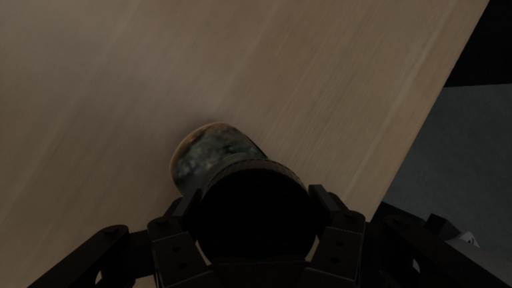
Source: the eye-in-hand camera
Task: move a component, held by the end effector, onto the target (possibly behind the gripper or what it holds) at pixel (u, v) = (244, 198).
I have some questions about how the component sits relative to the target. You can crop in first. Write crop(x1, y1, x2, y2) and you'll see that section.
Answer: crop(170, 98, 360, 288)
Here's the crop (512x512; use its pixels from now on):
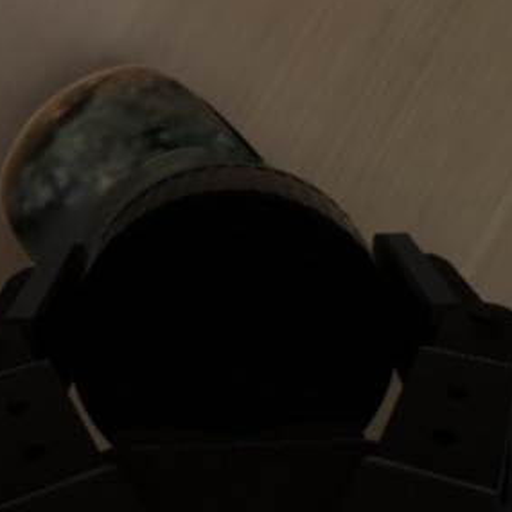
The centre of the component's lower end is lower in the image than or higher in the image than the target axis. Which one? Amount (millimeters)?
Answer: 0 mm
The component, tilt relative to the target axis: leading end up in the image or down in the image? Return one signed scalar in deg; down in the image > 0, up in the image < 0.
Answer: -1
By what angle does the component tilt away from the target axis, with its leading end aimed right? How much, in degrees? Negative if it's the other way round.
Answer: 20
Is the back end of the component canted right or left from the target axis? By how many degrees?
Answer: left, 20°
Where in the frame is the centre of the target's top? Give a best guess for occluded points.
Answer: [201, 269]
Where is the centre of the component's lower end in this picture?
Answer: [231, 303]
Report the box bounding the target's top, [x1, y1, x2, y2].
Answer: [74, 146, 312, 388]
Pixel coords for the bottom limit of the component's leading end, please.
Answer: [231, 434]
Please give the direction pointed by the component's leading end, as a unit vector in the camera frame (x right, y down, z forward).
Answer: [-0.02, -0.18, 0.98]
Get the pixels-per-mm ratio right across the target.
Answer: 3.9
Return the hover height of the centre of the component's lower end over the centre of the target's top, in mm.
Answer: 22 mm
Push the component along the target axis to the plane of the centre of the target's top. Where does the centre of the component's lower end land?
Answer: [200, 269]
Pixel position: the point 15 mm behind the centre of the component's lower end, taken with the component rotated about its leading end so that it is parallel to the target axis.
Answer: [258, 332]
